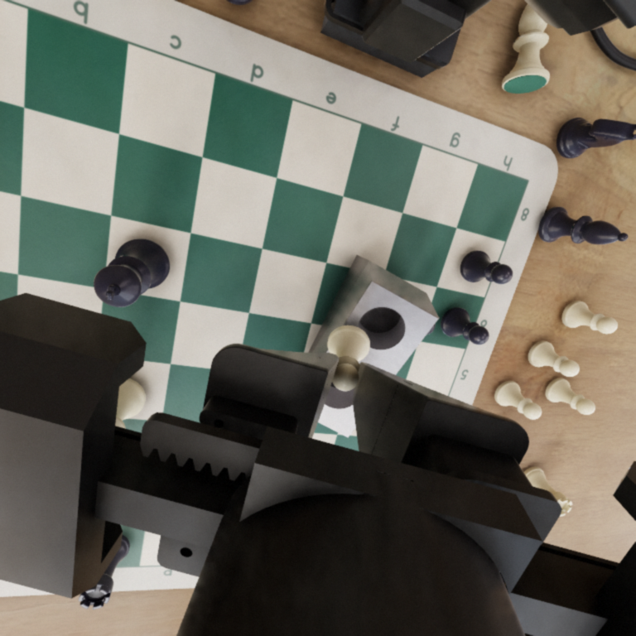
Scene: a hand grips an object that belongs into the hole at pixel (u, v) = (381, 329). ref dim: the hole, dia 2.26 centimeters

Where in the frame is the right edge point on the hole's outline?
x=405, y=328

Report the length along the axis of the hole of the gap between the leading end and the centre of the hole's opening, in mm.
1.7 mm

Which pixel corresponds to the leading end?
x=348, y=342

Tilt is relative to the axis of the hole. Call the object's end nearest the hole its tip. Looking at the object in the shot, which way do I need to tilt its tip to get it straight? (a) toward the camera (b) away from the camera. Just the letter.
b

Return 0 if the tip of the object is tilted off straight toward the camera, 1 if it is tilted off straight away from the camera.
0

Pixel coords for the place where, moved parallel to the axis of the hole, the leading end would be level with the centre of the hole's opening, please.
x=348, y=340

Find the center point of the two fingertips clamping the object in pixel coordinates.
x=348, y=366

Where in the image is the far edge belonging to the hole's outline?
x=381, y=349

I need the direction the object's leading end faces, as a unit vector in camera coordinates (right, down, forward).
[0.13, -0.51, 0.85]

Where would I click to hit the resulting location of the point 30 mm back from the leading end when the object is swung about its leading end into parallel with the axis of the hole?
x=347, y=374

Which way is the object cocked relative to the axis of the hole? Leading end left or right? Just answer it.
Right

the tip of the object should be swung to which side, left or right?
left

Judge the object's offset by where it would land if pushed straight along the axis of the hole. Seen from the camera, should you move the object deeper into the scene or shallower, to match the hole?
Shallower

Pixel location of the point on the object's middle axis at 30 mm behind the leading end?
x=344, y=382
